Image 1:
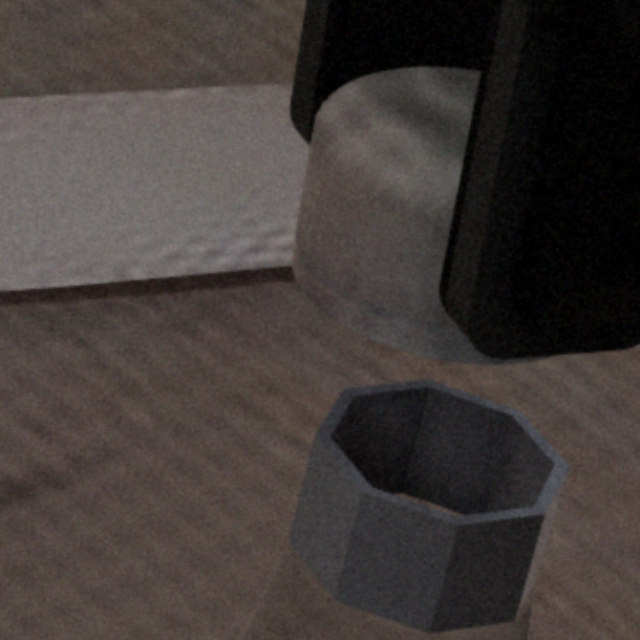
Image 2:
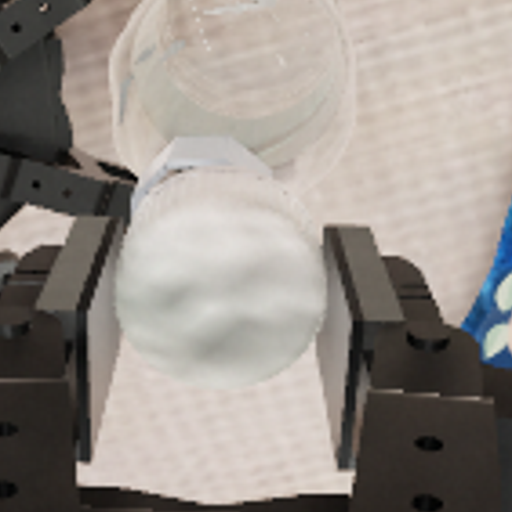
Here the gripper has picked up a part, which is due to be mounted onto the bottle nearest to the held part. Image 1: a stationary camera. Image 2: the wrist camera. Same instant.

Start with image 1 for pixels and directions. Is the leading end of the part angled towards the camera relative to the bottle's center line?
Yes

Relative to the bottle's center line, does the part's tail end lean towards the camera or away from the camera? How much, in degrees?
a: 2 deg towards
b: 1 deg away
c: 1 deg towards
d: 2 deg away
d

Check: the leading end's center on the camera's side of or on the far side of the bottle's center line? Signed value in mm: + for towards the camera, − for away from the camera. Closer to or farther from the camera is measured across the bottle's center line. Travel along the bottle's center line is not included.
-3.4

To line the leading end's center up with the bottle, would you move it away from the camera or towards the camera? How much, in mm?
3.4 mm towards

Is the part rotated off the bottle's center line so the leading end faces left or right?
Right

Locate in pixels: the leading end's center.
[447, 284]

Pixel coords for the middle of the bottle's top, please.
[442, 450]

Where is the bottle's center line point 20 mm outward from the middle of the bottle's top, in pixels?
[487, 284]

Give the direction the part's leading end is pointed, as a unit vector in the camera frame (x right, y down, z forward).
[-0.18, 0.85, 0.50]

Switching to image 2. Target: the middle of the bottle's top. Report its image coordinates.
[201, 224]

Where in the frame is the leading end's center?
[221, 257]

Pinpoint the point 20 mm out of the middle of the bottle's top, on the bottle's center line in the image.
[189, 272]

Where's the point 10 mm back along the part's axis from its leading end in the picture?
[220, 282]

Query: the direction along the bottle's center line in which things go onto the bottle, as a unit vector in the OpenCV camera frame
[0.06, -0.30, 0.95]

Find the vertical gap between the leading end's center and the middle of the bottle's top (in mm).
16.8

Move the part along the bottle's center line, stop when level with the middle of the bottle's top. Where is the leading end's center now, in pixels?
[228, 217]

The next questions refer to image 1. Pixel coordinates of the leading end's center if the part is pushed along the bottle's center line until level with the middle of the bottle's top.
[410, 423]
